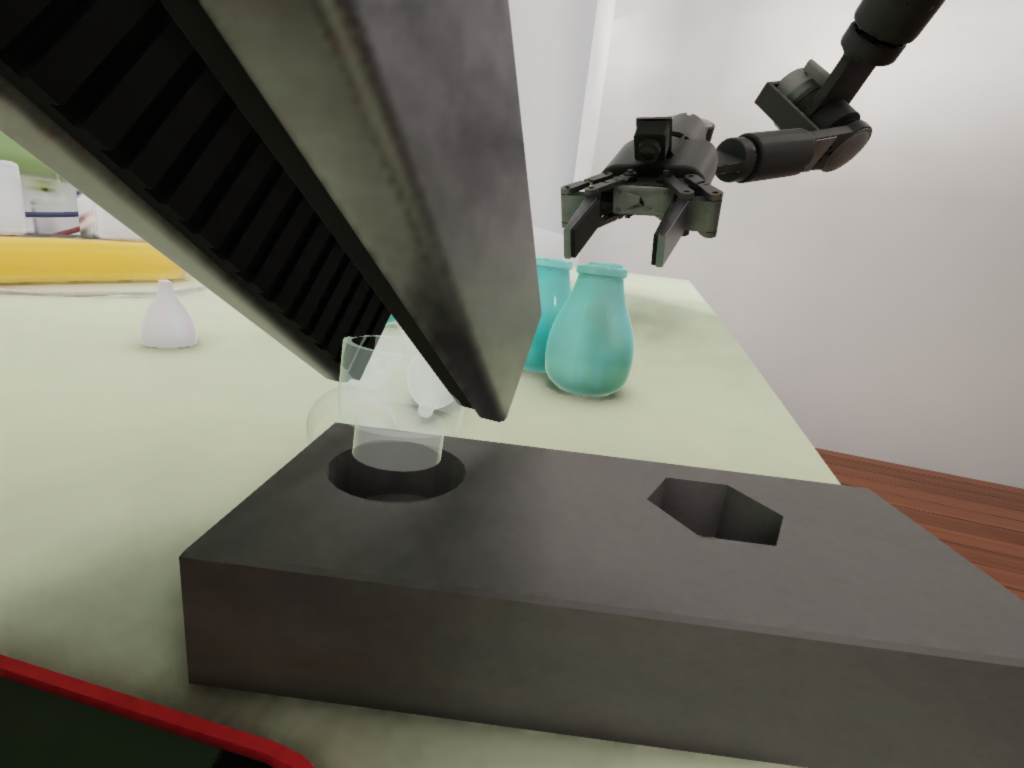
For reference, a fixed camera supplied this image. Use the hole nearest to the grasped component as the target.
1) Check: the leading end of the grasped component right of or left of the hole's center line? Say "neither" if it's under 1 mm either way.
neither

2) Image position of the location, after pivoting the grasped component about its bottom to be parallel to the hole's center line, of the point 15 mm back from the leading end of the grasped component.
[402, 366]

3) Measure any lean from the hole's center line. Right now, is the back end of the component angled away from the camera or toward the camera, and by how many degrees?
Away from the camera, 4 degrees

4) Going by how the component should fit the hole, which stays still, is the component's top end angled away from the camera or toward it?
The top end is angled 4 degrees away from the camera.

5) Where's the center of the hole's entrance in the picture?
[398, 468]

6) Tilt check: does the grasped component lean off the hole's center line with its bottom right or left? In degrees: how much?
Left, 3°

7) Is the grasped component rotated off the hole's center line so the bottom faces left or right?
Left

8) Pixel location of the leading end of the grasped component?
[397, 454]

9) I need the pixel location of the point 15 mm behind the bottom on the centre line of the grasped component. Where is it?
[407, 365]

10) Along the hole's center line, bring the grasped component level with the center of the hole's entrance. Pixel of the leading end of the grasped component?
[396, 468]
